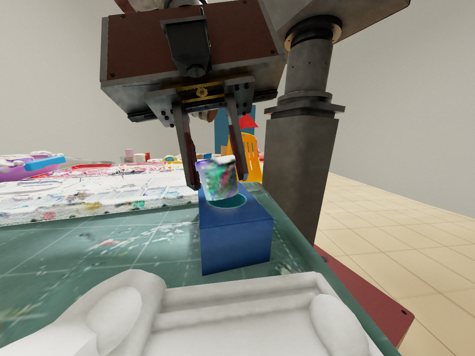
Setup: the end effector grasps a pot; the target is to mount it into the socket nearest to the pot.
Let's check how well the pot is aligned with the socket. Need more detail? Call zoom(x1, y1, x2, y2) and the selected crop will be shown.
zoom(170, 150, 270, 250)
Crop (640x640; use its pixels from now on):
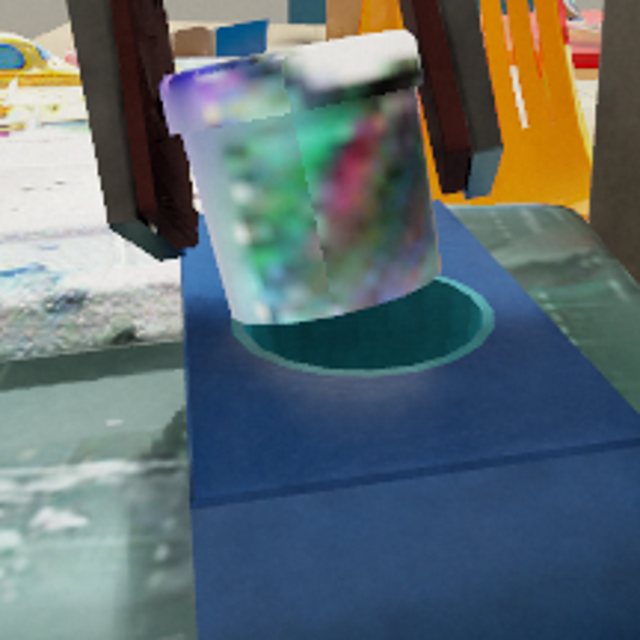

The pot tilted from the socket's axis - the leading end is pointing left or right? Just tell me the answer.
right

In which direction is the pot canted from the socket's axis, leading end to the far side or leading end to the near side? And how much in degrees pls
10.1° to the near side

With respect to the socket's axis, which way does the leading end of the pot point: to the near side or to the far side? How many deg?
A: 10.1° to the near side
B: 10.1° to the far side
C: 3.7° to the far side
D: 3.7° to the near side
A
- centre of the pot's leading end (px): x=337, y=288
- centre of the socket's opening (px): x=363, y=313
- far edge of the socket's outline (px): x=362, y=269
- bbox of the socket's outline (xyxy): [242, 269, 482, 370]
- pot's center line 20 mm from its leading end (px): x=306, y=138
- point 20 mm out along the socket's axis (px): x=364, y=168
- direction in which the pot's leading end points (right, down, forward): [0.19, 0.97, 0.12]
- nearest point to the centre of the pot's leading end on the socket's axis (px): x=364, y=287
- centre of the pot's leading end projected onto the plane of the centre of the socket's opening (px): x=337, y=315
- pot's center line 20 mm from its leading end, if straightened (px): x=337, y=139
